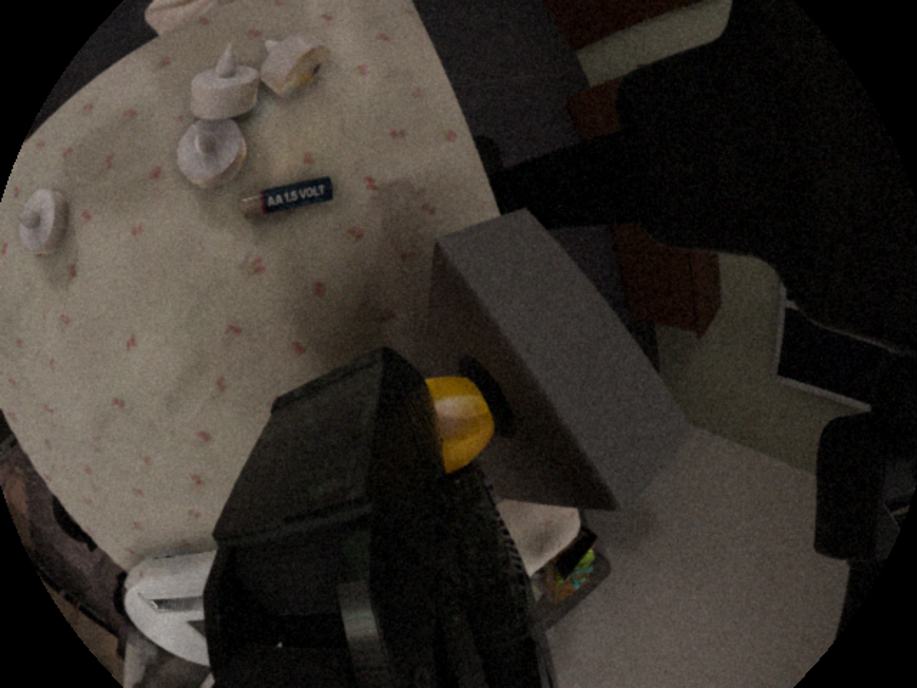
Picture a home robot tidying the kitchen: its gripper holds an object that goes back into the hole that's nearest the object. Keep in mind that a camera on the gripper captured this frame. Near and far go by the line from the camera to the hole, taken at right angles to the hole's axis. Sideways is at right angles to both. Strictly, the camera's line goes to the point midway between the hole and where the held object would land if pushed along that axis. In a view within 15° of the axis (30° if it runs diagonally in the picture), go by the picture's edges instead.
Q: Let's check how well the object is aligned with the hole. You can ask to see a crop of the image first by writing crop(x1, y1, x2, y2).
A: crop(390, 320, 560, 490)
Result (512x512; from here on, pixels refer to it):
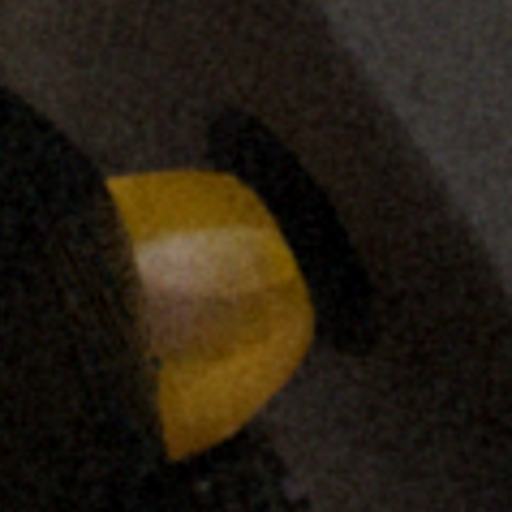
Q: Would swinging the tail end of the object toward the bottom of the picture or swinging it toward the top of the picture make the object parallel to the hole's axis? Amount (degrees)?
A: down, 6 deg
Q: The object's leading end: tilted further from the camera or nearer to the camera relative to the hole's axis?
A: nearer
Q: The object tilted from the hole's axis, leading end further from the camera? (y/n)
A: no
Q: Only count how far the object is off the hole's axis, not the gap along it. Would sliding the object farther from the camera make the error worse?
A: No
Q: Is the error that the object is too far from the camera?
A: No
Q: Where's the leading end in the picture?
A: (289, 250)
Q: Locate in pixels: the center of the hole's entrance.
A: (286, 235)
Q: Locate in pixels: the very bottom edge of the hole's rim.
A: (363, 358)
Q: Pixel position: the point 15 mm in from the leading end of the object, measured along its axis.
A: (173, 305)
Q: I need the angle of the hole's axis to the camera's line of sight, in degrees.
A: 72 deg
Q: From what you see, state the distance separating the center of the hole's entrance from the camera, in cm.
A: 12.7 cm
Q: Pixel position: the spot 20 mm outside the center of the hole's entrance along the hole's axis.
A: (152, 315)
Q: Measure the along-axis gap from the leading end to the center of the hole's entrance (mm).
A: 4.0 mm
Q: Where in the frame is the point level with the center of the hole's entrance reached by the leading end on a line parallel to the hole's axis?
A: (317, 233)
